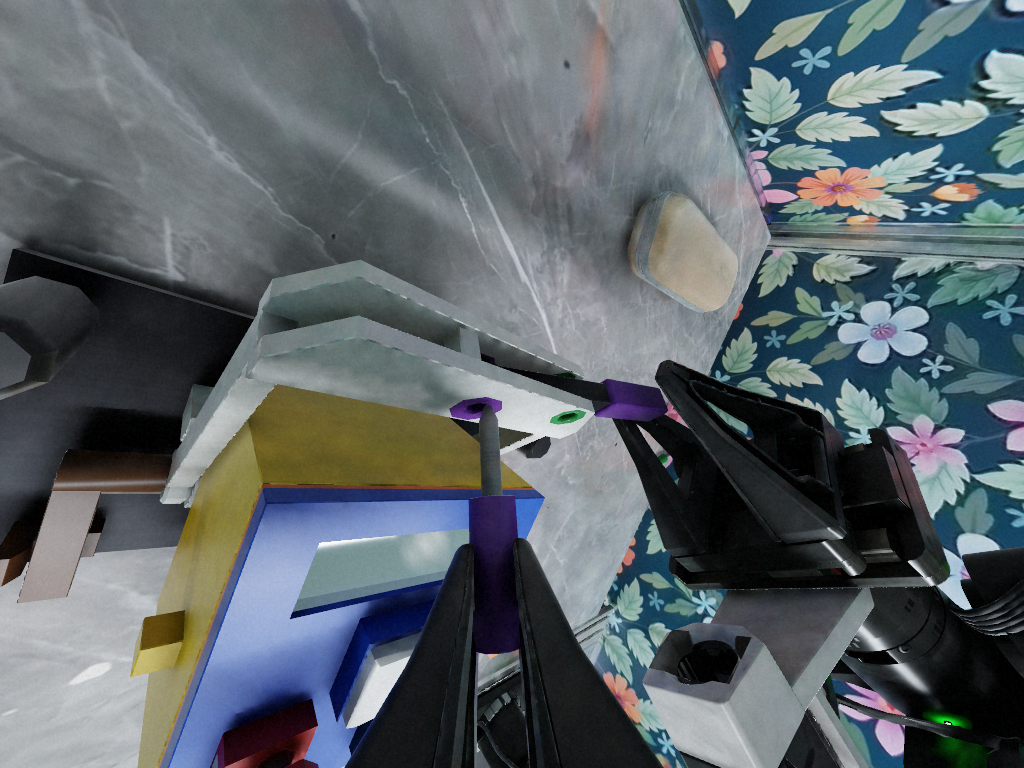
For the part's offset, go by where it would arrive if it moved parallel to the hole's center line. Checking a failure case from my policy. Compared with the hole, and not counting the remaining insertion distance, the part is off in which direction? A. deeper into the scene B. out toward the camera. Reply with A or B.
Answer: B
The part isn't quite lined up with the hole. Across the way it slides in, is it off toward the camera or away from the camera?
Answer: toward
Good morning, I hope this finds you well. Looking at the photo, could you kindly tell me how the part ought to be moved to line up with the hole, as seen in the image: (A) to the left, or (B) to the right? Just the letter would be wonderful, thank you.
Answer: A
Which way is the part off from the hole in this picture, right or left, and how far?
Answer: Right, 3.8 mm
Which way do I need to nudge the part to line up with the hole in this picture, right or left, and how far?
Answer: Left, 3.8 mm
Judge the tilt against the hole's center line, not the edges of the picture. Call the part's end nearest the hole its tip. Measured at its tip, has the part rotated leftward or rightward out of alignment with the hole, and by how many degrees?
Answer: Rightward, 6°
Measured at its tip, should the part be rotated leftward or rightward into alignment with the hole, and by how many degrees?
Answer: Leftward, 6°
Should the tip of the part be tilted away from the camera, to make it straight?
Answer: Yes
